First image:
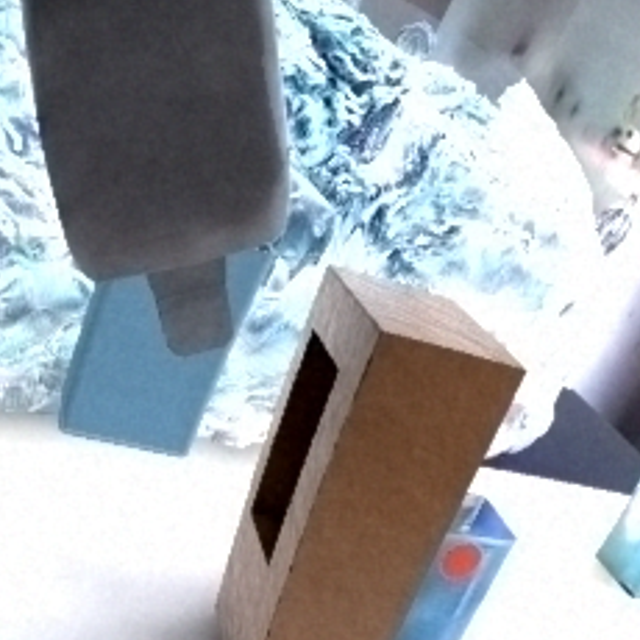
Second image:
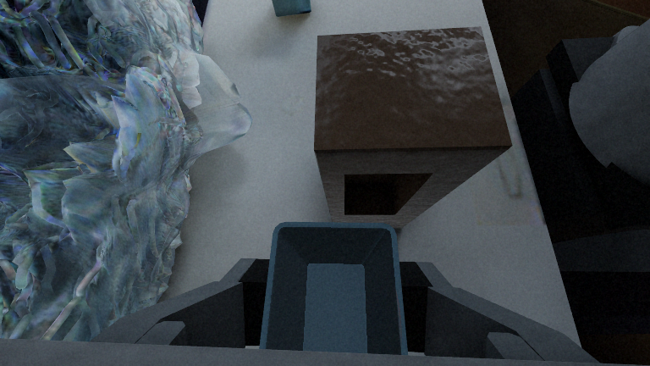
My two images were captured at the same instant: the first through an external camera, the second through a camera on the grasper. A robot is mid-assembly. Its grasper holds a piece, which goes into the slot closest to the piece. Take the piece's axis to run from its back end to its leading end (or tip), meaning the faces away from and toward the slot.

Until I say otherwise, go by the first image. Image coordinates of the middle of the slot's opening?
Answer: (288, 449)

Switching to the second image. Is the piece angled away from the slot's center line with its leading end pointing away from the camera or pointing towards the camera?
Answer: Away

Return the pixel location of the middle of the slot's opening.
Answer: (376, 199)

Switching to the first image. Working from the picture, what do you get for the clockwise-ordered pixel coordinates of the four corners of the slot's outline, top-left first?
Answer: (313, 327), (339, 370), (268, 569), (250, 512)

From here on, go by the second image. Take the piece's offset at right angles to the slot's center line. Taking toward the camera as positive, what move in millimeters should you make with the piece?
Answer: -23.7 mm

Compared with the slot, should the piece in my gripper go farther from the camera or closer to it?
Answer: It should go farther from the camera.

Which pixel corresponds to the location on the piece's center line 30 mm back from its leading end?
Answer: (334, 343)

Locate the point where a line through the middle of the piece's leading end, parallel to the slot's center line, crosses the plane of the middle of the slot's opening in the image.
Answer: (335, 185)

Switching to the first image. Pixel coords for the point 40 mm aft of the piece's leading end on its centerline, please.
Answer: (96, 308)

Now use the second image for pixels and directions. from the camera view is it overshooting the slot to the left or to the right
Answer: to the left

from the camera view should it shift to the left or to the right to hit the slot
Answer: to the right

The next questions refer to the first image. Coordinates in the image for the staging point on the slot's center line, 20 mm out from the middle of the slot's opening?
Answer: (226, 440)

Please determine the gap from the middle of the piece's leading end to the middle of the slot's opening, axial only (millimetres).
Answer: 24.7 mm

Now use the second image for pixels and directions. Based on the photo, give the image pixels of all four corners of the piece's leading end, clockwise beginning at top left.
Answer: (275, 221), (393, 223), (365, 262), (306, 260)

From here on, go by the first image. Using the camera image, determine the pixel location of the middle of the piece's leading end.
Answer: (222, 342)

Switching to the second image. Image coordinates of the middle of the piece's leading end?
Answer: (335, 248)

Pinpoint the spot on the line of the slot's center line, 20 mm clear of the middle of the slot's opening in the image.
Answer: (379, 242)

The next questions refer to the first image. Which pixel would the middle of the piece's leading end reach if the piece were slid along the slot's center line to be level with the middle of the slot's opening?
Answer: (298, 356)
